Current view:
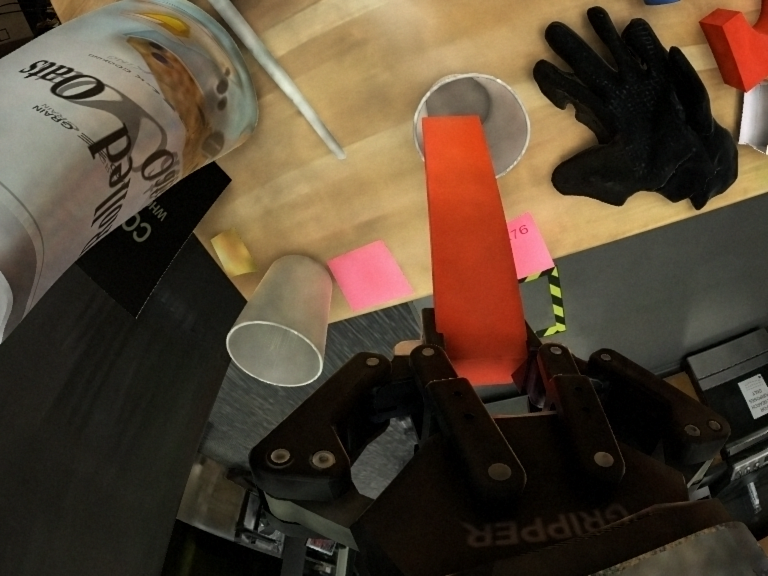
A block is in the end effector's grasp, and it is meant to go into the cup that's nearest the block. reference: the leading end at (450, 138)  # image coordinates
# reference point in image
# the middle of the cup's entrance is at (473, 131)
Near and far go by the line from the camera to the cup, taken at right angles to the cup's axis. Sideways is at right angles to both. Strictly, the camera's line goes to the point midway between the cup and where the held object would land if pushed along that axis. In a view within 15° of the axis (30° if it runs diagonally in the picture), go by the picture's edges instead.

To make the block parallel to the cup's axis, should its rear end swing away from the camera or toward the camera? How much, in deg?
toward, 19 degrees
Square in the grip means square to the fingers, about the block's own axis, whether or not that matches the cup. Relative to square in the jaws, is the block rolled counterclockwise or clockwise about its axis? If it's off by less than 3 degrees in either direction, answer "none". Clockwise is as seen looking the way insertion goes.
counterclockwise
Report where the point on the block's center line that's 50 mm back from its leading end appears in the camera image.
(459, 193)
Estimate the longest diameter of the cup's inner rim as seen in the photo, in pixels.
111 px
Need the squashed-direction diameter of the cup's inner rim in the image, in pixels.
104 px
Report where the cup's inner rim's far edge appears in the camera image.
(491, 179)
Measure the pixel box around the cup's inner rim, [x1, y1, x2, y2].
[416, 77, 527, 182]
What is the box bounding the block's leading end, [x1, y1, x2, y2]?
[421, 114, 478, 161]
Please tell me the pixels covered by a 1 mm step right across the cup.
1.5
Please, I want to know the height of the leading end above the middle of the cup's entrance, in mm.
8.3 mm
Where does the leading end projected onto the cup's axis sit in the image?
(474, 135)
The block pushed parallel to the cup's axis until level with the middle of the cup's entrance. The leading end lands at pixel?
(449, 135)
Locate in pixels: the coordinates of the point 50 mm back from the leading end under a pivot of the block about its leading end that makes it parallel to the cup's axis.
(458, 166)
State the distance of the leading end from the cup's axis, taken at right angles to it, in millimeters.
16.0 mm
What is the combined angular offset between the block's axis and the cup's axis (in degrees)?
20 degrees
